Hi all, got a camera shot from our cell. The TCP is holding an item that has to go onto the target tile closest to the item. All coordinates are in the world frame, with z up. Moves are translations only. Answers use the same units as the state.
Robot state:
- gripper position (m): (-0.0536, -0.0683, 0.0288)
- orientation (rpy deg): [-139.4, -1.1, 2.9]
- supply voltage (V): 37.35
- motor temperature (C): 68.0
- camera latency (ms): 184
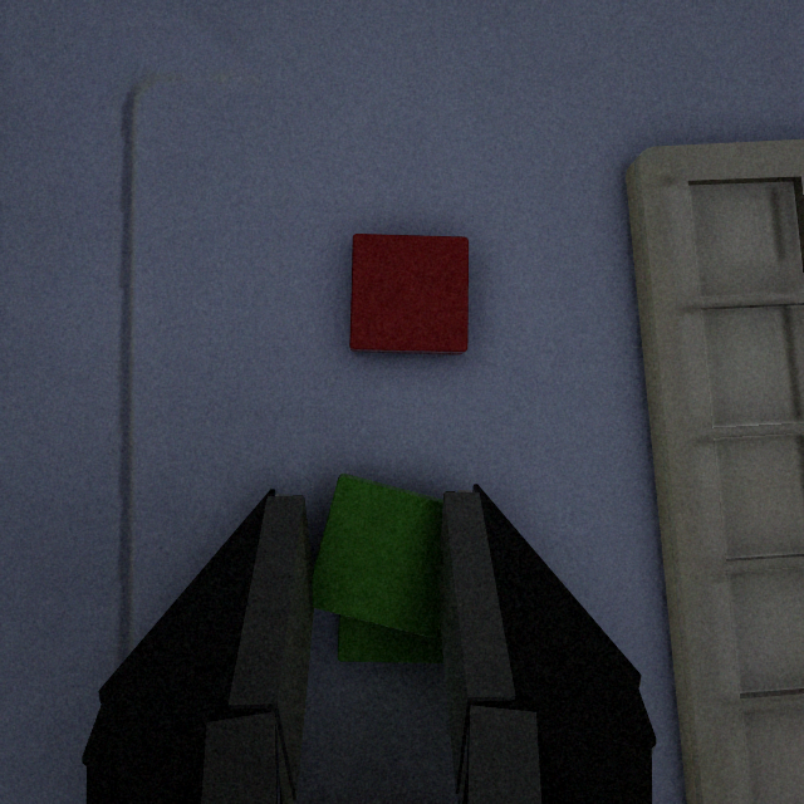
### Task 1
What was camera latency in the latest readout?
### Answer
184 ms

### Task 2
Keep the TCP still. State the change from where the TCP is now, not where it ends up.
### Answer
(0.0000, 0.0000, 0.0000)
